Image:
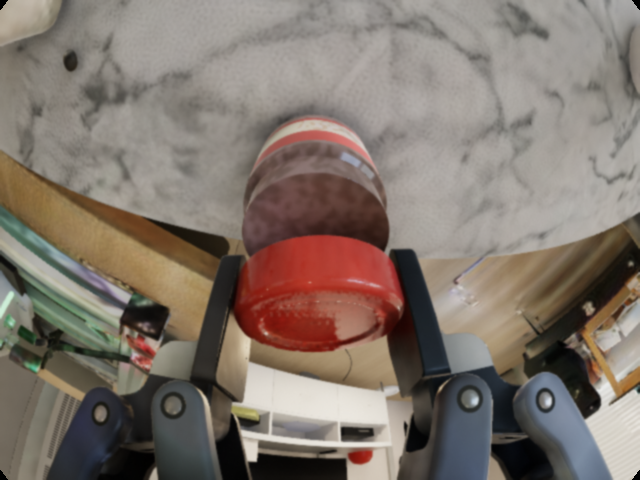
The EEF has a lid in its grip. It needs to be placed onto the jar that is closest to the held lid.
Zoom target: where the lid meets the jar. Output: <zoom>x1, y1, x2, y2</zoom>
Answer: <zoom>100, 60, 410, 370</zoom>
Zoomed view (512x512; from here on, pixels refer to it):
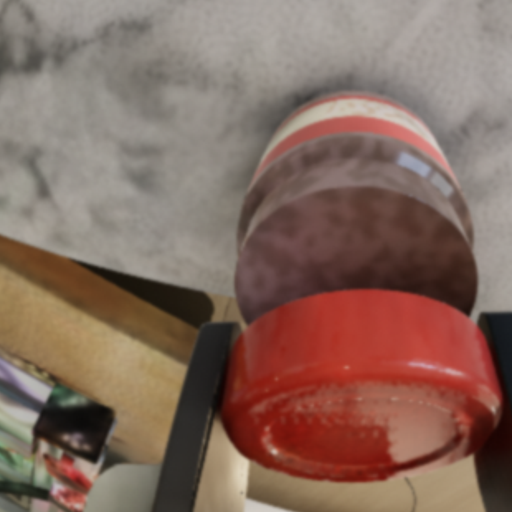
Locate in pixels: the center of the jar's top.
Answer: (356, 299)
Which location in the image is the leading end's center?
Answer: (360, 374)
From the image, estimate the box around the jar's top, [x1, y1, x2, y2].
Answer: [234, 187, 478, 379]
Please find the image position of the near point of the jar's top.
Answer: (354, 184)
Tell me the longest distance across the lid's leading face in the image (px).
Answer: 258 px
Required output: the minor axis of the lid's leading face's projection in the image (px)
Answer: 137 px
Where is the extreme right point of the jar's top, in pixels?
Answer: (478, 296)
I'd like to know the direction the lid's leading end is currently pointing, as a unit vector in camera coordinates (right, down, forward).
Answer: [-0.04, -0.76, 0.65]
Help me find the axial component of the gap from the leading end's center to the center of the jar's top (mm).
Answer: 5.7 mm
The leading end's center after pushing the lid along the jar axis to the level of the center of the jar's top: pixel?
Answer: (359, 350)
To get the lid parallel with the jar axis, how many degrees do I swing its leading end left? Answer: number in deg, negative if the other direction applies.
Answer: -1
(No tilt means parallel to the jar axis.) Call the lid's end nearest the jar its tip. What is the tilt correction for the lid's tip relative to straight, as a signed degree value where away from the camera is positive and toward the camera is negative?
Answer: +10°
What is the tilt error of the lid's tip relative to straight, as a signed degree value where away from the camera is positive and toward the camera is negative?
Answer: -10°
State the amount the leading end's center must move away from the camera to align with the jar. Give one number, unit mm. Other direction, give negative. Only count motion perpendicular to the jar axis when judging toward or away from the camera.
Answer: -11.8
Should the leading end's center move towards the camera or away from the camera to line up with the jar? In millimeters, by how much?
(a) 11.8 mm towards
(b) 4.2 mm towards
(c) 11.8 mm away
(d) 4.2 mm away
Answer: a
